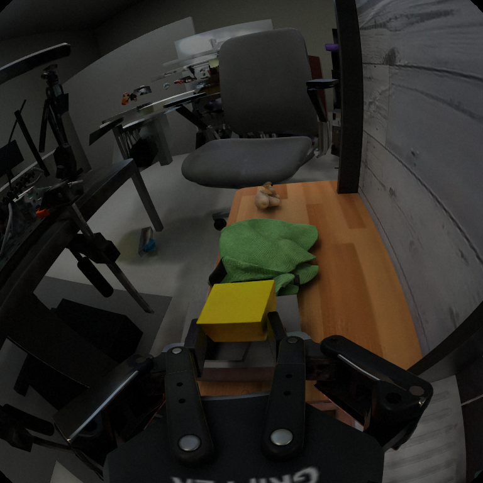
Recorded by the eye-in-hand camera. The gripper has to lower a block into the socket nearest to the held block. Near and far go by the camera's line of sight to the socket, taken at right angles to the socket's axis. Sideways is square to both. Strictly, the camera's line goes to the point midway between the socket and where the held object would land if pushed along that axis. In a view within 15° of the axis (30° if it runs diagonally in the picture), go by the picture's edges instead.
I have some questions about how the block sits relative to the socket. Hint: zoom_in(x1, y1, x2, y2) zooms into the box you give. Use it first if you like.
zoom_in(140, 210, 340, 410)
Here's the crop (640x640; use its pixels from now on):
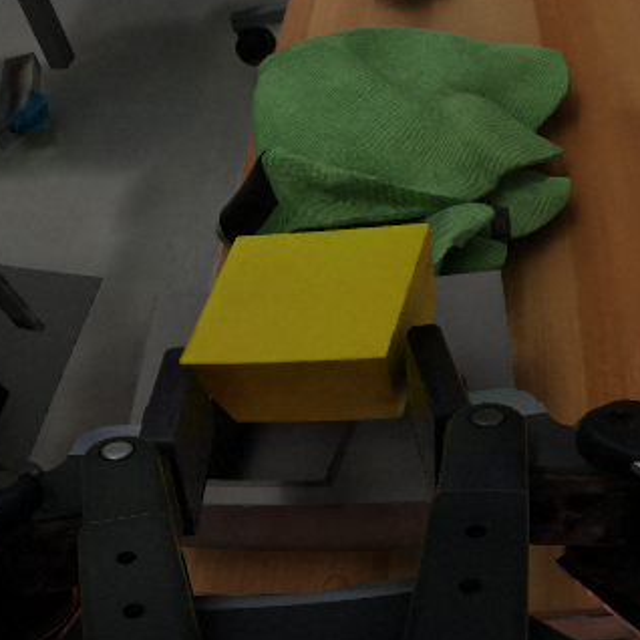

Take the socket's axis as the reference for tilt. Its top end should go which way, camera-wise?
Away from the camera.

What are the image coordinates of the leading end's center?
x=337, y=365

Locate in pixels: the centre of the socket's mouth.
x=268, y=429

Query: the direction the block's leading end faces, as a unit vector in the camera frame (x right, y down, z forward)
[0.17, 0.63, 0.75]

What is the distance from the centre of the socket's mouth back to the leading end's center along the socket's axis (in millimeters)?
21 mm

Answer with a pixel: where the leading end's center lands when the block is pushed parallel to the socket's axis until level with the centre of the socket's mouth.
x=351, y=403
